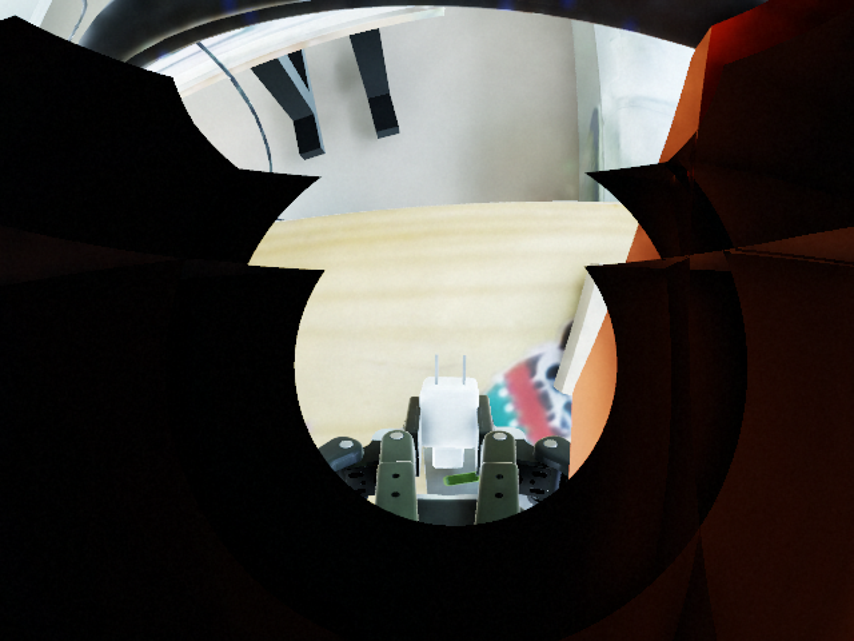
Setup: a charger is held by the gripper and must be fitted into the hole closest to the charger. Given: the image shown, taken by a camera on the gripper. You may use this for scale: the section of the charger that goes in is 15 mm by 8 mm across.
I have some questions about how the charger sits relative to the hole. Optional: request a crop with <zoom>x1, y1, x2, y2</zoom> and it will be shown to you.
<zoom>370, 340, 540, 510</zoom>
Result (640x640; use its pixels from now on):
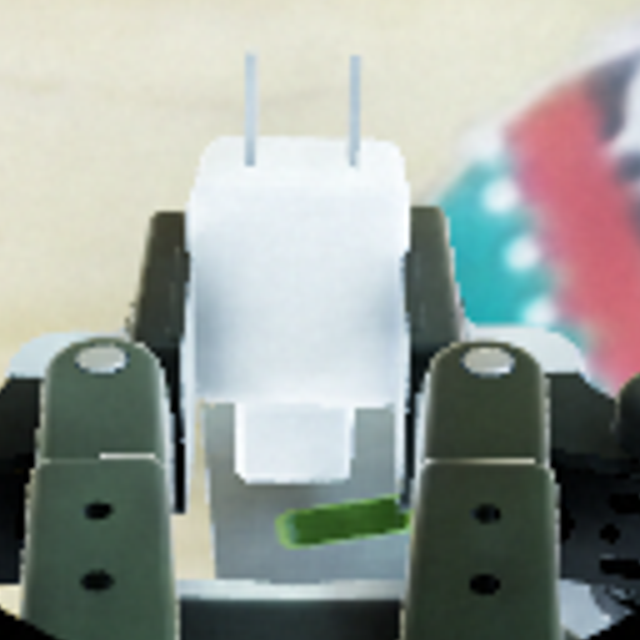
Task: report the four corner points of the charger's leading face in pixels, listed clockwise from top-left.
x=238, y=456, x=348, y=460, x=349, y=487, x=234, y=484
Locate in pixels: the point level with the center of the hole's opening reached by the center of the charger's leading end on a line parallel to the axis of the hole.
x=296, y=503
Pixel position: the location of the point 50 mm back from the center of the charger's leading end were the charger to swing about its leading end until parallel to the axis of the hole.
x=247, y=107
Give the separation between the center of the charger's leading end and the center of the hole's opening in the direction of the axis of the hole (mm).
4.7 mm
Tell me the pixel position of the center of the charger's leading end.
x=292, y=472
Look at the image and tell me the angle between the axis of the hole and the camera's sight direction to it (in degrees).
60°
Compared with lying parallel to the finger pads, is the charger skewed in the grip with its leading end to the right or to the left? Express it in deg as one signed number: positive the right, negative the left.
-1
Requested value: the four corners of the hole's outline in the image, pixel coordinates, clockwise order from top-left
x=283, y=514, x=403, y=495, x=414, y=528, x=289, y=547
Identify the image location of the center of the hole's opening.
x=347, y=521
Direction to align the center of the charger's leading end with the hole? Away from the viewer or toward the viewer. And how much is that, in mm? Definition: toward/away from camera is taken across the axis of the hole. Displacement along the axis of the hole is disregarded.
toward, 6.7 mm
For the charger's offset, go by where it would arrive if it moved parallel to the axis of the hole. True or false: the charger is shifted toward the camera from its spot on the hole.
False
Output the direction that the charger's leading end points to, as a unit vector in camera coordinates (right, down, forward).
[-0.01, 0.99, 0.12]
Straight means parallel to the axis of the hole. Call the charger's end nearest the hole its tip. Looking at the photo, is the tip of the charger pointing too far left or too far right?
It's pointing too far left.
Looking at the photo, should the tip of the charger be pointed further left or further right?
It should be pointed further right.
